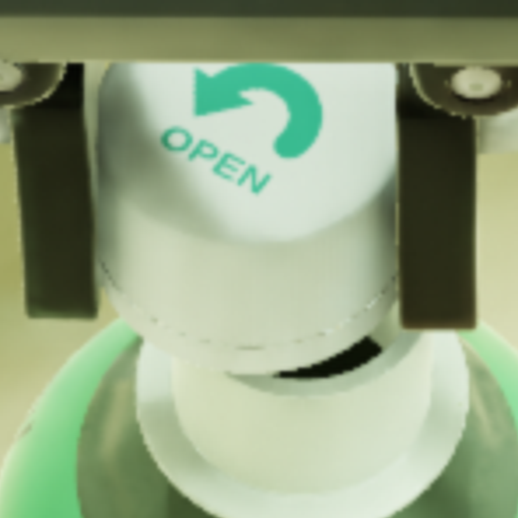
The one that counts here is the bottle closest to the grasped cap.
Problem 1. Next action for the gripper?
Tilt the grasped cap's tail end 4° nearer to the camera, pivoting on its leading end. Shift the grasped cap 5 mm to the right and 4 mm nearer to the camera. Then push it straight on.
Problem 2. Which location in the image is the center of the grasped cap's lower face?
[254, 240]
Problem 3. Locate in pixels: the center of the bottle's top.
[303, 282]
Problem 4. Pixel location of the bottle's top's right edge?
[437, 283]
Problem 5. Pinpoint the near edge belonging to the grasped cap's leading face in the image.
[252, 375]
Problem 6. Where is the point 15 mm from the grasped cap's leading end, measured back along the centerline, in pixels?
[250, 150]
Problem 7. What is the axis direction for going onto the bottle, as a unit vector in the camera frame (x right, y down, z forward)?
[0.01, 0.51, 0.86]
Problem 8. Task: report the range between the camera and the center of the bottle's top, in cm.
65.7 cm
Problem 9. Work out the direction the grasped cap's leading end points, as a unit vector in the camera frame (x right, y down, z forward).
[0.04, 0.56, 0.83]
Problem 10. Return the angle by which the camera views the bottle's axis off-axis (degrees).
30
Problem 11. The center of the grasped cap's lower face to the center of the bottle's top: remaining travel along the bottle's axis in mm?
1 mm
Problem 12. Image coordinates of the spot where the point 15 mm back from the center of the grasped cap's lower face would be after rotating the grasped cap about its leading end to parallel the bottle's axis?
[254, 158]
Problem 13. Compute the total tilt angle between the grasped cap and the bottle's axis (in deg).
4
